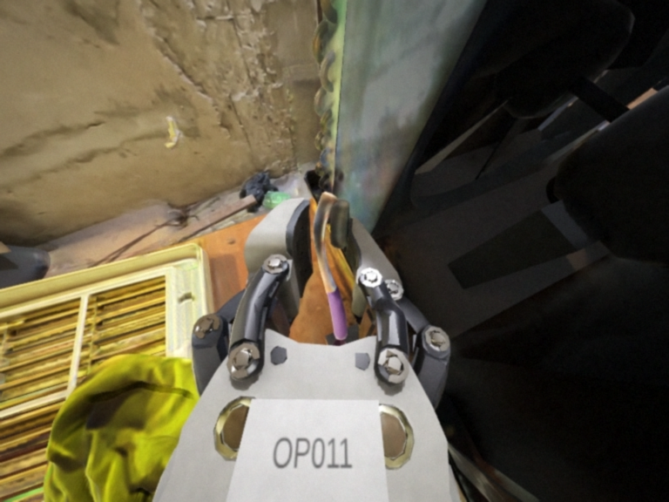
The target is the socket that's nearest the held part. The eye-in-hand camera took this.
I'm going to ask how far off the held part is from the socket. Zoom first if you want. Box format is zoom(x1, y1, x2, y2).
zoom(280, 280, 380, 380)
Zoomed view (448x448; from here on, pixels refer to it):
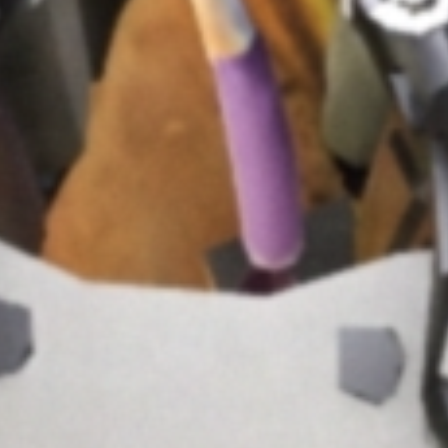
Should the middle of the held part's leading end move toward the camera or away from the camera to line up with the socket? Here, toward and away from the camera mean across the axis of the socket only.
toward
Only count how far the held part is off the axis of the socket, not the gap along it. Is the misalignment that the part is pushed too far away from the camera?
Yes
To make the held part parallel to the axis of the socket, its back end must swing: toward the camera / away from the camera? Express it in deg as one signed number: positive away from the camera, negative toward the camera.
-1.4
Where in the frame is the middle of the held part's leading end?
(274, 243)
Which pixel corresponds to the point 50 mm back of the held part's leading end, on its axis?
(257, 92)
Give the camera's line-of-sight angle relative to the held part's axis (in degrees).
31.4°
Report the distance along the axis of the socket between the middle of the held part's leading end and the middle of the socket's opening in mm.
13 mm
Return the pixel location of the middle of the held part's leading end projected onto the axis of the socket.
(264, 262)
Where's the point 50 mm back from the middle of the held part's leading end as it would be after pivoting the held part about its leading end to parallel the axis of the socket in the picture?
(258, 97)
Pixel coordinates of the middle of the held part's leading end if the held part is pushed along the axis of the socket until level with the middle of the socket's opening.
(277, 275)
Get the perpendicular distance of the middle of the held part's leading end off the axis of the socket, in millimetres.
5 mm
